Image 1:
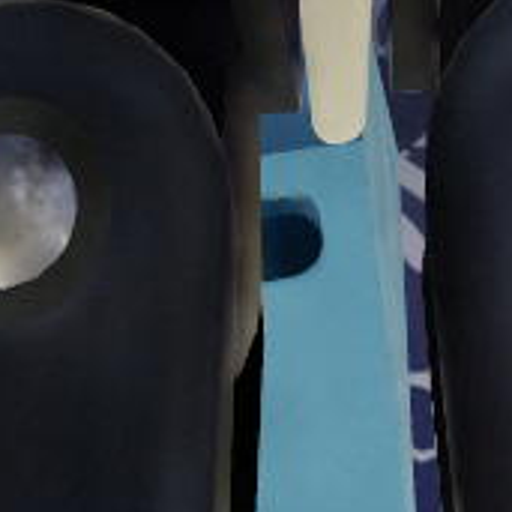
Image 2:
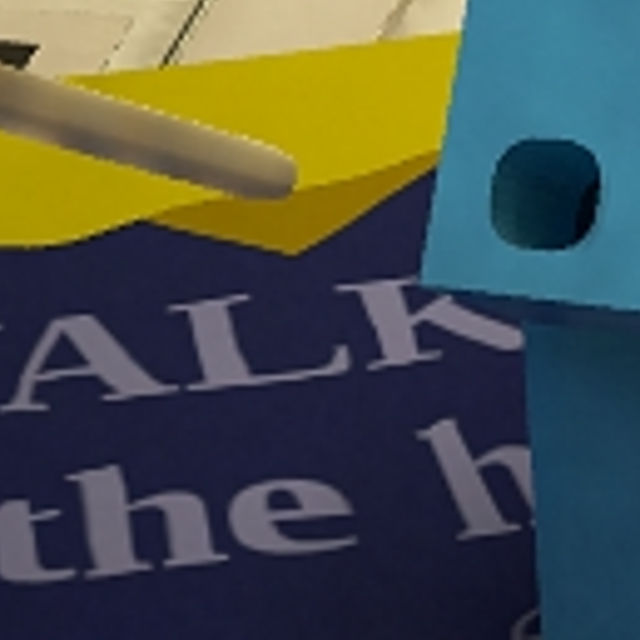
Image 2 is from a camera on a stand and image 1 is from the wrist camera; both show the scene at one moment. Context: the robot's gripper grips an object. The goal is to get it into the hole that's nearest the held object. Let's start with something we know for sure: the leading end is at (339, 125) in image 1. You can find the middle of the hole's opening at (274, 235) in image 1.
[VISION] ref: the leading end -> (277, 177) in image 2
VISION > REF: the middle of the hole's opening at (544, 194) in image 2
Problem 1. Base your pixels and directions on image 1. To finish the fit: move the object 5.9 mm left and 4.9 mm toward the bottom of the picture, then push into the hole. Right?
Yes. It's already straight, so go ahead.
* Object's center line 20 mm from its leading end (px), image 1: (337, 65)
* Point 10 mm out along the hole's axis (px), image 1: (270, 216)
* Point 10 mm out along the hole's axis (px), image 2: (479, 170)
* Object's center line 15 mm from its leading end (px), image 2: (168, 146)
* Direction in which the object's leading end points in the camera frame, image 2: [0.46, 0.18, 0.87]
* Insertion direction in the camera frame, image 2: [0.44, 0.21, 0.87]
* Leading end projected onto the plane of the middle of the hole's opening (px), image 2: (453, 239)
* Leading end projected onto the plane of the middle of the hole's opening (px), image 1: (342, 181)

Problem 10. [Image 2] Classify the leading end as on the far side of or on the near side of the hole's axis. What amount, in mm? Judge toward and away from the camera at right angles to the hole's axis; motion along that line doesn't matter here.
5.7 mm to the far side

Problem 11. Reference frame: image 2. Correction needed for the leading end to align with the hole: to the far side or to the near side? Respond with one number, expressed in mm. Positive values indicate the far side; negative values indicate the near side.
-5.7
